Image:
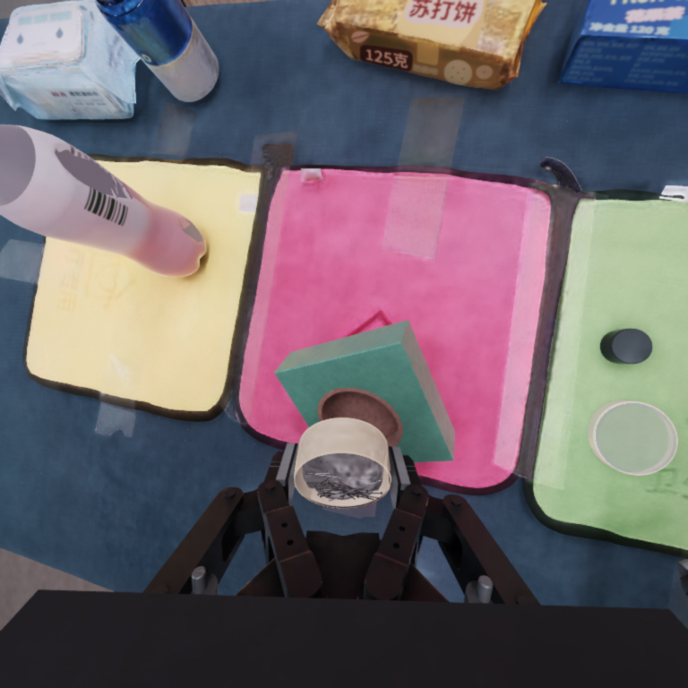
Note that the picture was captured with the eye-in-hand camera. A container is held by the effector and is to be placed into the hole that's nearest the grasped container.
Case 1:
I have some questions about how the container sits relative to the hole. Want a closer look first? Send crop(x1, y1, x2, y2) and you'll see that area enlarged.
crop(240, 340, 430, 530)
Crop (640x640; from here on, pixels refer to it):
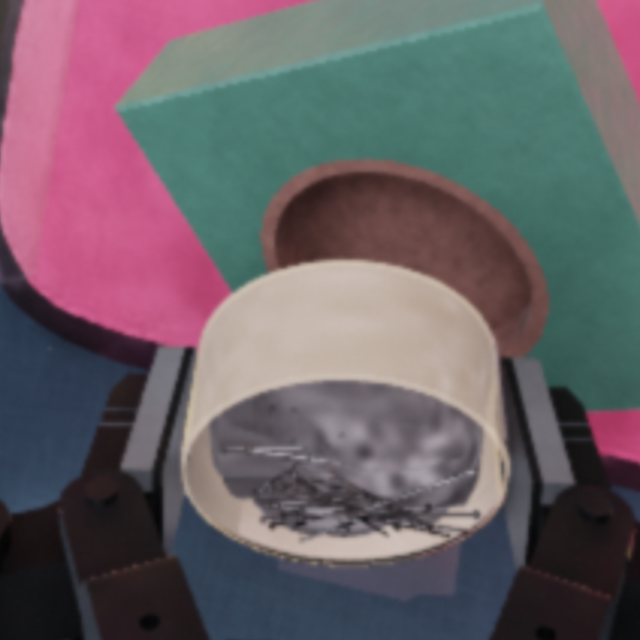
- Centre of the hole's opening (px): (399, 277)
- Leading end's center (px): (347, 362)
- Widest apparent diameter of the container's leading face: 299 px
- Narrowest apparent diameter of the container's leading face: 191 px
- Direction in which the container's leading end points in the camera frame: [0.02, -0.57, 0.82]
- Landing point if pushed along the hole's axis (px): (397, 243)
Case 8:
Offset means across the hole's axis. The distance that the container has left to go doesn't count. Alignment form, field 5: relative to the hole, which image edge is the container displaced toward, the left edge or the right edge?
Left edge
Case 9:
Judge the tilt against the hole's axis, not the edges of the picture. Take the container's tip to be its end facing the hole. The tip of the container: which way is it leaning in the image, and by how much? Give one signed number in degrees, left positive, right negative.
18°
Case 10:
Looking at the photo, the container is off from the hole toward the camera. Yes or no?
Yes
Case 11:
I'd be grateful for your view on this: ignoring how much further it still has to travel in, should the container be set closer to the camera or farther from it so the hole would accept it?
farther
